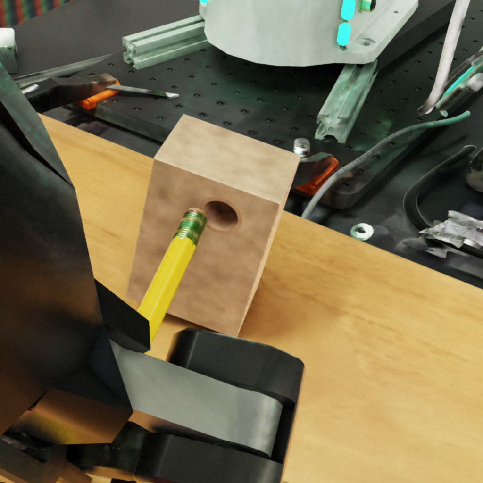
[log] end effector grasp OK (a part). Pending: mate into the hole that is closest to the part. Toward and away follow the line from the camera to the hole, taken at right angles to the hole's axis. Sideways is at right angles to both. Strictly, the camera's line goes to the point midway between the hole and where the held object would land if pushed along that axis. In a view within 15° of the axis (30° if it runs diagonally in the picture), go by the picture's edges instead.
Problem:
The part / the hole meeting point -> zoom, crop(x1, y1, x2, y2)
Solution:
crop(150, 140, 280, 270)
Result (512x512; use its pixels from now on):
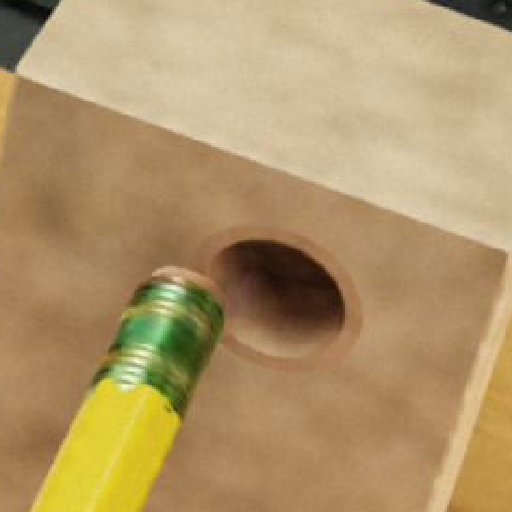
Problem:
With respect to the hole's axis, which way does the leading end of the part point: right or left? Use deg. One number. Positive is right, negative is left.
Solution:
-2
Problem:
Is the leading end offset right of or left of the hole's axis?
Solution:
Left
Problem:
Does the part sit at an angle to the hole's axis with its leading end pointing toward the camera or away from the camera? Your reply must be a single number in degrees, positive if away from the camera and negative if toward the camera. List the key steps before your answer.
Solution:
Leading end at (192,285)
30 mm back along its center line: (89,502)
If it were straight, that would be at (86,480)
The difference has a component of 19.1 px away from the camera
At about 8.79 px/mm, that's 19.1 / 8.79 = 2.2 mm
Its rear end leans asin(2.2 / 30) = 4° that way, so its leading end points toward the camera
Answer: -4
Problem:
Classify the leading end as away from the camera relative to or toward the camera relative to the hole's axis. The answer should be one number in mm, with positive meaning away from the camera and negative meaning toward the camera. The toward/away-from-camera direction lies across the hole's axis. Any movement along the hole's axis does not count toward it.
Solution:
-5.6
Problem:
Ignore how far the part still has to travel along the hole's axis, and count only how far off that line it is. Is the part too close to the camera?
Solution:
Yes.
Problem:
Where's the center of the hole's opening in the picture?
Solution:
(274,299)
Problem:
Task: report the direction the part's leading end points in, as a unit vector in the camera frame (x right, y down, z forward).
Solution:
[0.26, -0.64, 0.73]
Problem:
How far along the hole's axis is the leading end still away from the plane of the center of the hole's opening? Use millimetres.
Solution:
10.9 mm
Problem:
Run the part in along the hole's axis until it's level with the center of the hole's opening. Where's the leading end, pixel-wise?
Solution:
(227,221)
